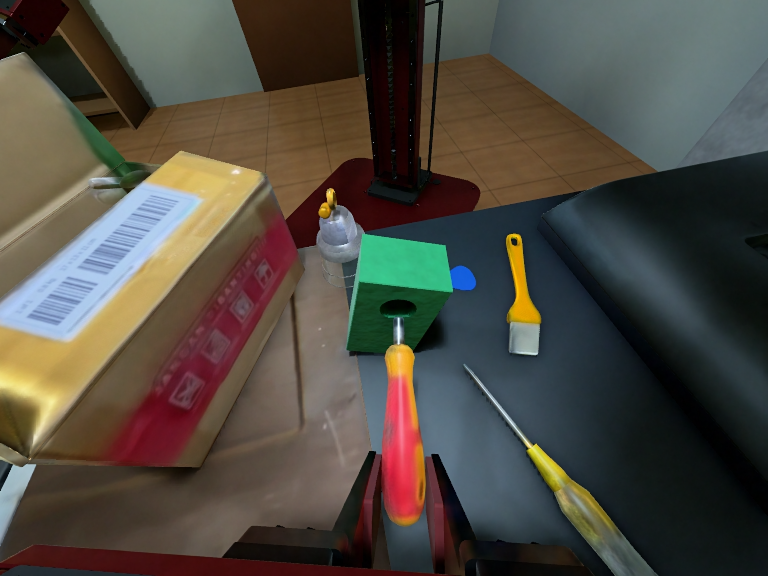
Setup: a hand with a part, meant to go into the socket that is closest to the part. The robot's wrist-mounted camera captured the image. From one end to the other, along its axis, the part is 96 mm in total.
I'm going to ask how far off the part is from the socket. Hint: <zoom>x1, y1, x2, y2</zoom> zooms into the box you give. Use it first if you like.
<zoom>300, 260, 500, 460</zoom>
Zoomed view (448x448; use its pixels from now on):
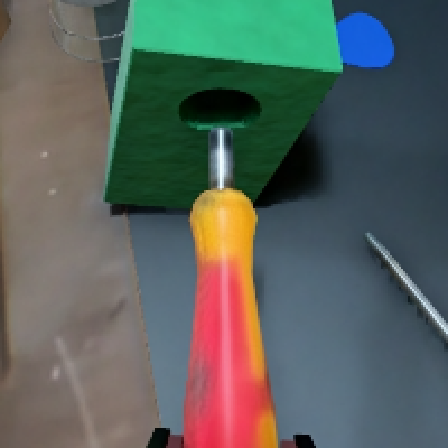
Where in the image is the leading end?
[220, 130]
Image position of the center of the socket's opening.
[219, 111]
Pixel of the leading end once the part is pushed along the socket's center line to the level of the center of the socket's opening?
[219, 107]
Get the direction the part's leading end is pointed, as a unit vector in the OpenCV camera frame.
[-0.01, -0.92, 0.39]
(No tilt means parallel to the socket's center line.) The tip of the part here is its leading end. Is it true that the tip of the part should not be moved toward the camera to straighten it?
Yes
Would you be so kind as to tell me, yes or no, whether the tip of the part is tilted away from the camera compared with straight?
No
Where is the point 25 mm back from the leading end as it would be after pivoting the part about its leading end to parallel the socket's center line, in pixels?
[222, 222]
